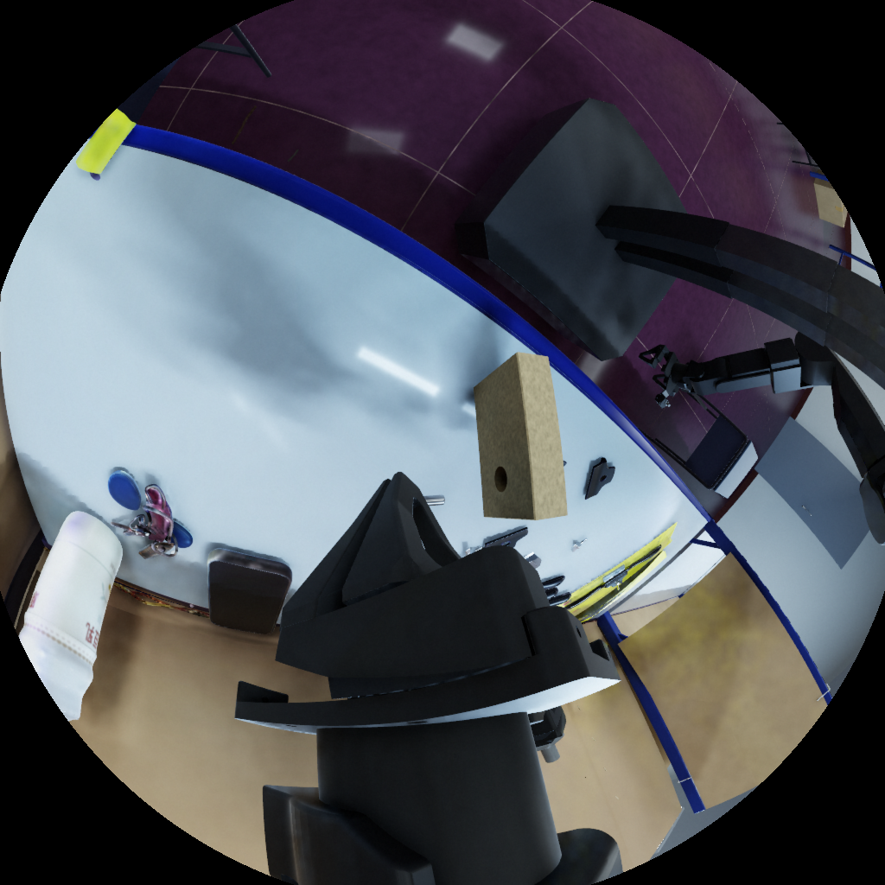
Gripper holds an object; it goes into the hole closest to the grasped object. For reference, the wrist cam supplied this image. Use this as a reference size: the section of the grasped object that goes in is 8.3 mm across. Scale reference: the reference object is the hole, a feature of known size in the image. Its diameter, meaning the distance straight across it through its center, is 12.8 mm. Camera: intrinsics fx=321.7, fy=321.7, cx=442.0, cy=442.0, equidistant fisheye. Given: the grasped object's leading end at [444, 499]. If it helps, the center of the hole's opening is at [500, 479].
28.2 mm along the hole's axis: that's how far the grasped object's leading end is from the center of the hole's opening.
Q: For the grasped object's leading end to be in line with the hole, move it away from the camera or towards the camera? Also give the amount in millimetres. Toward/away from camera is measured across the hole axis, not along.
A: Towards, 6 mm
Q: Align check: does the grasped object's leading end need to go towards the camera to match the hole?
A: Yes
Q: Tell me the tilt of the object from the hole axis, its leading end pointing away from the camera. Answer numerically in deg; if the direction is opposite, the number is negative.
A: -3
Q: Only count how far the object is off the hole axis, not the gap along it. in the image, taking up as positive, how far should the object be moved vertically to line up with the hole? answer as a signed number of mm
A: +8 mm
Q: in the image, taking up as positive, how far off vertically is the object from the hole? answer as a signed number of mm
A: -8 mm
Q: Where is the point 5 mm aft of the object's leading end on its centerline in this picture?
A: [433, 500]
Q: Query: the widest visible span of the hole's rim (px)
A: 26 px
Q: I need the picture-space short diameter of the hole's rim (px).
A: 13 px
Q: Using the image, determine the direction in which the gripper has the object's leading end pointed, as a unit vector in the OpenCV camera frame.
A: [0.96, -0.02, 0.27]
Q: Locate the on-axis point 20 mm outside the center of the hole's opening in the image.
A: [463, 481]
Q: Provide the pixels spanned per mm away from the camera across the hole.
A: 1.0
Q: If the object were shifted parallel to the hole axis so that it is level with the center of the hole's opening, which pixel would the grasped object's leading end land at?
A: [496, 495]
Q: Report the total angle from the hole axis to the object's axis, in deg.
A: 3 deg
